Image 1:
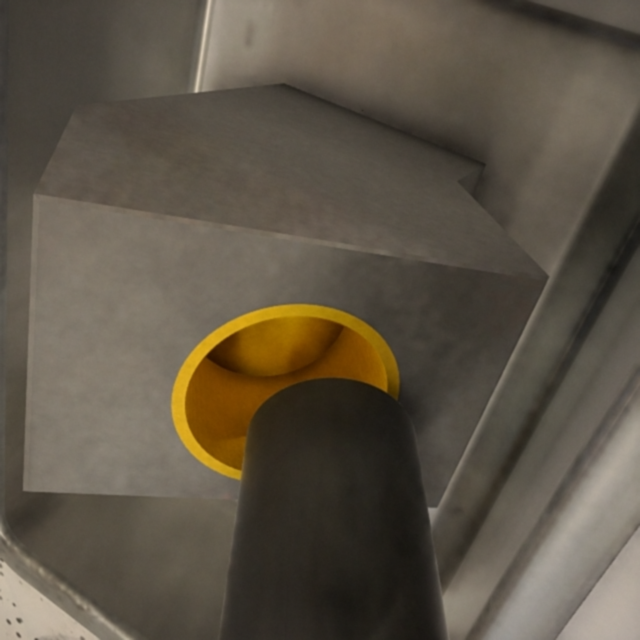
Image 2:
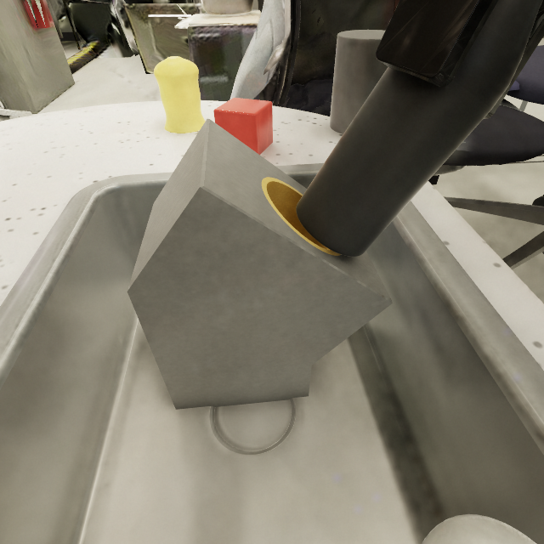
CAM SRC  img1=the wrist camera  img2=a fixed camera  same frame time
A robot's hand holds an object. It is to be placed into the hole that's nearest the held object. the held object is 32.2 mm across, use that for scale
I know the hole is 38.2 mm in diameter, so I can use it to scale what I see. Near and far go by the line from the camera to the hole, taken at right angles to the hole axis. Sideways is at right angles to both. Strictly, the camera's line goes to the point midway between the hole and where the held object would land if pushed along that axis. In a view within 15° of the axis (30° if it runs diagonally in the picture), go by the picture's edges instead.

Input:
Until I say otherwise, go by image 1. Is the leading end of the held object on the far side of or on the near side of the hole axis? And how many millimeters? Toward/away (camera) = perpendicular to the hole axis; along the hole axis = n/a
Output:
far side, 9.2 mm
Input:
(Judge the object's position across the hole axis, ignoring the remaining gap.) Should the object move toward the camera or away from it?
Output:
toward
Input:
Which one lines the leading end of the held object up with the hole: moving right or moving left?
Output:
left
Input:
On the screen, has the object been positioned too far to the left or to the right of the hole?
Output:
It has been positioned too far to the right.
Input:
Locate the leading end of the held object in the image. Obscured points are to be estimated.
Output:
[330, 439]
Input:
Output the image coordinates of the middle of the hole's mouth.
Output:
[288, 402]
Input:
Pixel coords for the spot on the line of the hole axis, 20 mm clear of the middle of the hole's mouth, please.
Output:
[305, 481]
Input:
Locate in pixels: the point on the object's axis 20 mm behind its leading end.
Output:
[331, 524]
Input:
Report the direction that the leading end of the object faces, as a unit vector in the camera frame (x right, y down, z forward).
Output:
[0.01, -0.55, 0.83]
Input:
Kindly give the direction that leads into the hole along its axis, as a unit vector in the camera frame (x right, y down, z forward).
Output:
[-0.18, -0.54, 0.82]
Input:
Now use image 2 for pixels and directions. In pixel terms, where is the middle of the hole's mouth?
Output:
[304, 215]
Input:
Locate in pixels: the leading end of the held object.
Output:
[329, 228]
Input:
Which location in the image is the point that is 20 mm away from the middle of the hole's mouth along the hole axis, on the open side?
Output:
[340, 176]
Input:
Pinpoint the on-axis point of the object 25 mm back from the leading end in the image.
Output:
[370, 176]
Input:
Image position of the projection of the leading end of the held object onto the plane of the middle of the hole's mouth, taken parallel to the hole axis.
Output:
[324, 234]
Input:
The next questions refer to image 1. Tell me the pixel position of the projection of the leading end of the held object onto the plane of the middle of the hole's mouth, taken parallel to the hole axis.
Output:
[327, 429]
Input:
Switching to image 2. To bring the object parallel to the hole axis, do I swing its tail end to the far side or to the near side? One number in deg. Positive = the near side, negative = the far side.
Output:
-8
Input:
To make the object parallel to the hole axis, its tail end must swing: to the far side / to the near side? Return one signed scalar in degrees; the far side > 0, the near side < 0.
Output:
8
